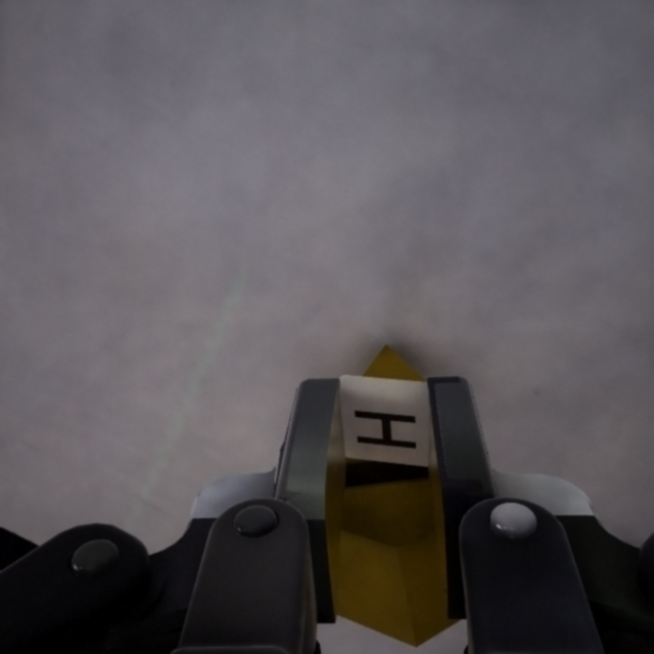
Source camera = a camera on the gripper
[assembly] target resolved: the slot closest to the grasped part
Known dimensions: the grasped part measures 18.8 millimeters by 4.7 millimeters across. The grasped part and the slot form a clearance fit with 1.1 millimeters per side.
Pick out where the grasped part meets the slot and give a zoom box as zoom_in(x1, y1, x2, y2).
zoom_in(270, 330, 490, 550)
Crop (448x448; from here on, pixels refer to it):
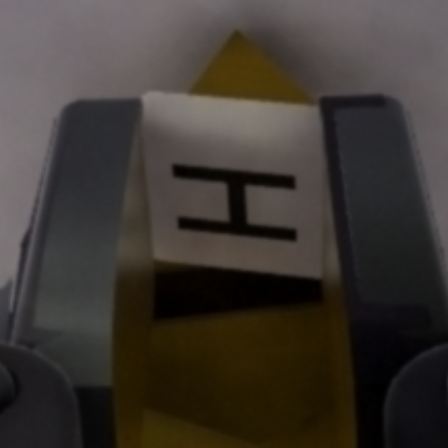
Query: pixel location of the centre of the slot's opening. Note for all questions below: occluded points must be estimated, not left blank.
(249, 285)
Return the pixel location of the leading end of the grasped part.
(245, 255)
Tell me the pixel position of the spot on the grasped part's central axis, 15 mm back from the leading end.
(240, 145)
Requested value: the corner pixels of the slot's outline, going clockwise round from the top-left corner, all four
(145, 274), (354, 249), (361, 296), (142, 321)
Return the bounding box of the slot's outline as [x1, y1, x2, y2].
[142, 249, 361, 321]
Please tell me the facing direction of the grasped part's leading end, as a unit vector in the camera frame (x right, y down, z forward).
[0.09, 0.77, 0.64]
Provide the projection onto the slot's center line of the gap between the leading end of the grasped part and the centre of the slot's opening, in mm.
4 mm
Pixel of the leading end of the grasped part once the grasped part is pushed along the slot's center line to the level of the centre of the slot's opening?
(251, 287)
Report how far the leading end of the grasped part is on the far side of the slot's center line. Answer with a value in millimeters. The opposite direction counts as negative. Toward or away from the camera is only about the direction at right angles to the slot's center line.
0
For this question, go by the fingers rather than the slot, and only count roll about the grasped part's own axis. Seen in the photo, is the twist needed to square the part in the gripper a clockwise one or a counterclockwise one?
It's a counterclockwise twist.
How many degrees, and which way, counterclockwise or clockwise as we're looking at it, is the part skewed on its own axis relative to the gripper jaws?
10 degrees clockwise
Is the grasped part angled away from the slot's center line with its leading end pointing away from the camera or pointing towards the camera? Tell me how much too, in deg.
Away, 13°
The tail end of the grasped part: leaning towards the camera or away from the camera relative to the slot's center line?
Towards
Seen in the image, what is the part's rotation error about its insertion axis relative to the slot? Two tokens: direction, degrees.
clockwise 11
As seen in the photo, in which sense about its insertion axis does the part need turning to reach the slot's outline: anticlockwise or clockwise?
anticlockwise
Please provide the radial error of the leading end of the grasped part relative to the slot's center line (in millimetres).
0 mm
